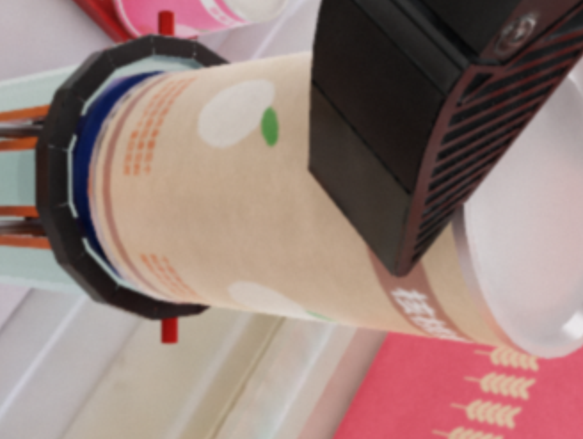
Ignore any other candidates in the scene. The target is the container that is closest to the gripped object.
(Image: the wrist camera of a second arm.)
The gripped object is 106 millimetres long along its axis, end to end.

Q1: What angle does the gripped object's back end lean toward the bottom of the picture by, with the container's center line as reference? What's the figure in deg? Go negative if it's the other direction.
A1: 0

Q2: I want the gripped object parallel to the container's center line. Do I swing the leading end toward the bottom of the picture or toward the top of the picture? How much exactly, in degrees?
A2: 0 degrees

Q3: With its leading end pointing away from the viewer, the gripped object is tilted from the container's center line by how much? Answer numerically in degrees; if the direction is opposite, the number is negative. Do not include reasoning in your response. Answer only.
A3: -1

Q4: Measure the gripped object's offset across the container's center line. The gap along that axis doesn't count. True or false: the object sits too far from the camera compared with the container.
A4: False
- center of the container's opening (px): [175, 176]
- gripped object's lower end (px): [188, 186]
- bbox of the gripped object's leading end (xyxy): [88, 71, 270, 302]
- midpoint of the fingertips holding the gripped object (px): [444, 226]
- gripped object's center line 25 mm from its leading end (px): [252, 186]
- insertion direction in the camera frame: [-0.68, 0.01, 0.73]
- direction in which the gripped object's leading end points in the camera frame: [-0.70, 0.01, 0.72]
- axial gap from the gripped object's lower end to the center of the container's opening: 10 mm
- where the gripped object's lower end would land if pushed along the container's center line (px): [166, 187]
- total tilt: 1 degree
